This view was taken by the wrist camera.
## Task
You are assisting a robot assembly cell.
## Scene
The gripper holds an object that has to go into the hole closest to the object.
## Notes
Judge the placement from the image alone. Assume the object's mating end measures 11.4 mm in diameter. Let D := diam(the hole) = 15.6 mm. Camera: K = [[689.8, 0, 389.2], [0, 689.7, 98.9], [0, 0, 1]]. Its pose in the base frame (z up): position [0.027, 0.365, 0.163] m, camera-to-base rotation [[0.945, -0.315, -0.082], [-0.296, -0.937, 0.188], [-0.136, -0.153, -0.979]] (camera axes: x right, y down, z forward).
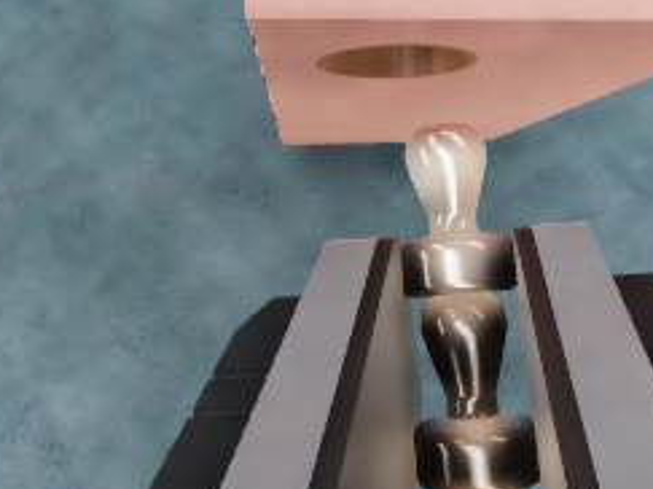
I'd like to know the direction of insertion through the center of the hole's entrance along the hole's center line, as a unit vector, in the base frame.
[0.27, 0.96, 0.00]

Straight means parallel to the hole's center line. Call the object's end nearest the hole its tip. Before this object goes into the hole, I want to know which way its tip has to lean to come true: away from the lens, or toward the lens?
Toward the lens

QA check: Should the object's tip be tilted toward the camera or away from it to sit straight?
The tip should be tilted 6° toward the camera.

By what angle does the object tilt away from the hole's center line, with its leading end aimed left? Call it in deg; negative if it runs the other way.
3

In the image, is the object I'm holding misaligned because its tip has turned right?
No

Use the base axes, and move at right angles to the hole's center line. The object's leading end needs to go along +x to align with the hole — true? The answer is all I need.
No

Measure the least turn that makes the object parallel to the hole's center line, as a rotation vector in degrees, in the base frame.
[6, -2, -4]

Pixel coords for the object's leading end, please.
(442, 128)

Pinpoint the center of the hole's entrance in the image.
(396, 63)

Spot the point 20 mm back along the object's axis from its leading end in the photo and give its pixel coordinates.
(464, 331)

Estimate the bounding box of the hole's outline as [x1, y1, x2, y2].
[322, 45, 471, 77]

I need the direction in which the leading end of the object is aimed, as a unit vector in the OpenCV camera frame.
[-0.08, -0.96, 0.27]

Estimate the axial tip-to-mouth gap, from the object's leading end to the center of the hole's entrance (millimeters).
7.1

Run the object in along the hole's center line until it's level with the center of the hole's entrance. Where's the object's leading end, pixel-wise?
(439, 60)
